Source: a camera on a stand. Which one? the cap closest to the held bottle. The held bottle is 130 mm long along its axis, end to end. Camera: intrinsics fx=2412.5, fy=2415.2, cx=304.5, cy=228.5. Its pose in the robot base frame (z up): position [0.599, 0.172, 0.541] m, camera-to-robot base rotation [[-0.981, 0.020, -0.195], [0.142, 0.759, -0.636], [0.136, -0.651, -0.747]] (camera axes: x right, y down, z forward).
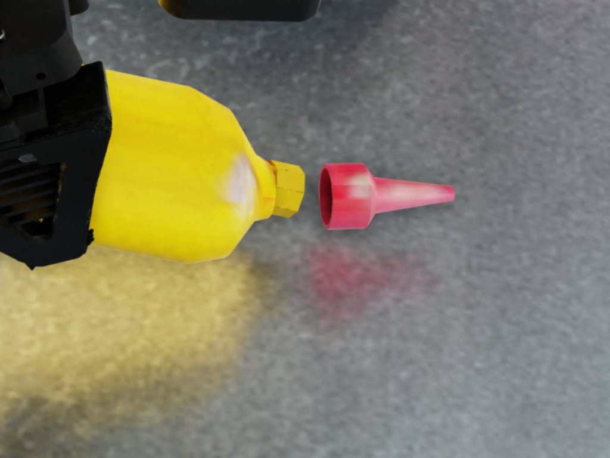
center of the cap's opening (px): [326, 196]
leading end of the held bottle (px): [294, 191]
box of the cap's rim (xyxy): [320, 167, 332, 225]
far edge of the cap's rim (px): [320, 196]
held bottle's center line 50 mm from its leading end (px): [134, 158]
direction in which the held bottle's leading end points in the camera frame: [0.90, 0.18, 0.40]
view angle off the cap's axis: 79°
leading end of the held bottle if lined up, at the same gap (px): [295, 197]
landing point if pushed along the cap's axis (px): [325, 191]
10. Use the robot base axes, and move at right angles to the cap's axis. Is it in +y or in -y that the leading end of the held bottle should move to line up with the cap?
+y
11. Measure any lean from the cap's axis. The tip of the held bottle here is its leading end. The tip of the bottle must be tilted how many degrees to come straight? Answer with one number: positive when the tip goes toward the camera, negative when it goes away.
+13°
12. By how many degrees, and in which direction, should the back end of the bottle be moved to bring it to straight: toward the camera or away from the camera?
13°, away from the camera
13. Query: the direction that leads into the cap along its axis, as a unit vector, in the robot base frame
[-1.00, 0.00, 0.01]
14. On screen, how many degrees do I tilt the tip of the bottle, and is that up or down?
12°, up
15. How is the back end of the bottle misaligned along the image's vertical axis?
Tilted up
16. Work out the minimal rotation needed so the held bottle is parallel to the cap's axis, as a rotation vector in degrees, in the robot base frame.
[0, 18, 1]
